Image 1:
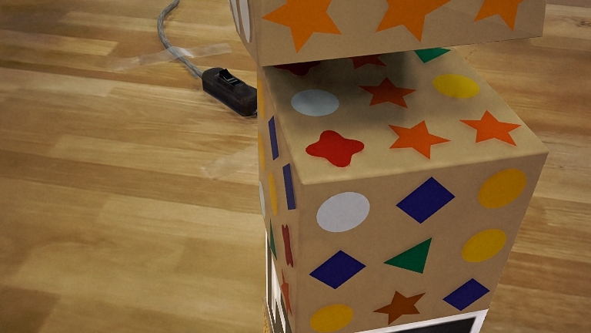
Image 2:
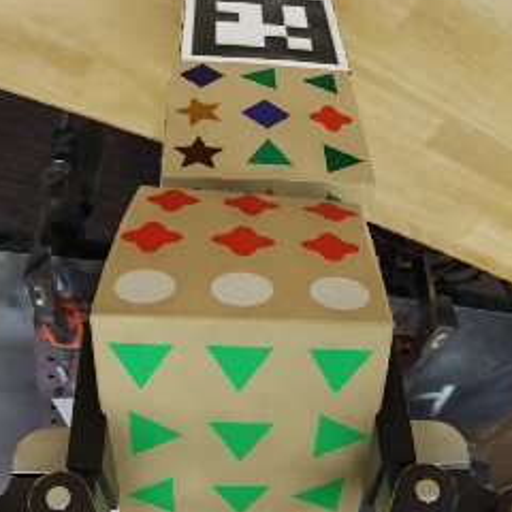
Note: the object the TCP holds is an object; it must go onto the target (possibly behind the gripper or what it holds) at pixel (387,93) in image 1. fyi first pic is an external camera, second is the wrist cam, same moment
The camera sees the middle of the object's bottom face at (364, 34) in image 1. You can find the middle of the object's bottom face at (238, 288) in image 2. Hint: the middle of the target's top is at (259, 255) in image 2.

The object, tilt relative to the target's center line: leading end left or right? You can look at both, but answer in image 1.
right

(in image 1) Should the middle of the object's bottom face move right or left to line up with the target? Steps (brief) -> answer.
Leading end at (364, 34), target at (387, 93)
Gap along the axis ≈ 14.8 mm
Pushed straight on, it lands at (358, 89)
Its miss has a component of 29.1 px left
Scale that way ≈ 4.07 px/mm
Offset = 29.1 / 4.07 = 7.1 mm
So: right

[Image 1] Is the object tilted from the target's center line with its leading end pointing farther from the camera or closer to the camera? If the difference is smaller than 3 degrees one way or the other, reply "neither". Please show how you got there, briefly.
If it were straight, the object would be seen about 64° from end-on
It's seen about 82° from end-on
Its rear end leans 82 - 64 = 18° farther from the camera, so its leading end points closer to the camera
So: closer

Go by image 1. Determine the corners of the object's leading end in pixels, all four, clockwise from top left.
(231, 32), (429, 12), (550, 37), (258, 70)

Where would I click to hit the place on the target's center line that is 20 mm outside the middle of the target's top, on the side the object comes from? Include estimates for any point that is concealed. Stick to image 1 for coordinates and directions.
(398, 16)

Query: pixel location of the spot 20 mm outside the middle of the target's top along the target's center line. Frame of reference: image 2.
(262, 310)

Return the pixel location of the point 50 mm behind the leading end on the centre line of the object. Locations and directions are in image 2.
(243, 413)

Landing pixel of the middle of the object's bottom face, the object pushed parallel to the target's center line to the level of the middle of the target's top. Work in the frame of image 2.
(237, 247)
